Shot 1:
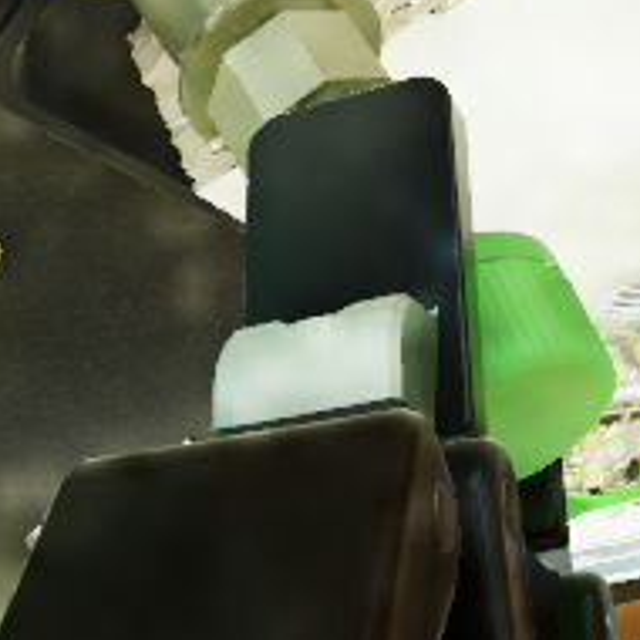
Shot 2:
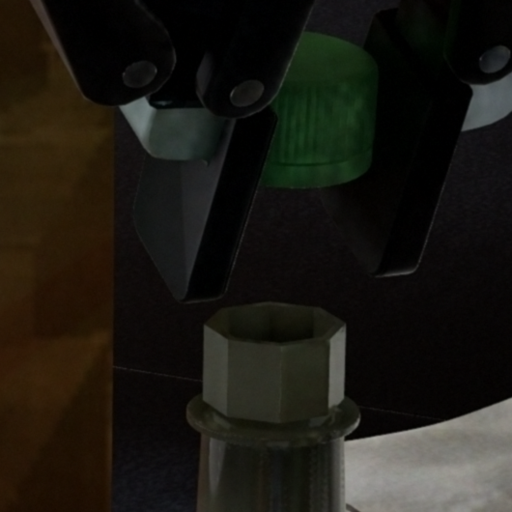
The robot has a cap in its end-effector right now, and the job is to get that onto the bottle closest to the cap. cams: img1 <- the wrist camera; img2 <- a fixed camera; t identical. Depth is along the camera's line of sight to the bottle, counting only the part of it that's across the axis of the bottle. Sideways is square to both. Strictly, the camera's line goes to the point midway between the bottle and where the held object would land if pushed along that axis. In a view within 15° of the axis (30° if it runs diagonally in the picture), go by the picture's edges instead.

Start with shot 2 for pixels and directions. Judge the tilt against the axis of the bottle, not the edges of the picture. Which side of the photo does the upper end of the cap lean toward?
The right.
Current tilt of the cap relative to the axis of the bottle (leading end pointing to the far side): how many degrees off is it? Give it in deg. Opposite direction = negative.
5
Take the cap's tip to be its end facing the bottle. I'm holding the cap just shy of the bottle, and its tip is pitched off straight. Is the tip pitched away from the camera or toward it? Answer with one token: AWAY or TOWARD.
AWAY
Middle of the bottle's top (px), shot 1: [333, 147]
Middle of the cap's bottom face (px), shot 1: [442, 313]
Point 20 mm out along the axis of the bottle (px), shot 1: [412, 271]
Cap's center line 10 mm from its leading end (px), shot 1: [479, 390]
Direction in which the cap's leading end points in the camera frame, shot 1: [-0.35, -0.78, 0.51]
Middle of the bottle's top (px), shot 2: [275, 323]
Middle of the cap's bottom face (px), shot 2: [283, 156]
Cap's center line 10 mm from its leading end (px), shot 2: [287, 92]
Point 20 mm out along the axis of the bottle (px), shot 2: [277, 195]
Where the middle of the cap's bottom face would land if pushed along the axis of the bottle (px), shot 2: [279, 322]
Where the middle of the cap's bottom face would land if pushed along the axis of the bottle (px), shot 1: [337, 150]
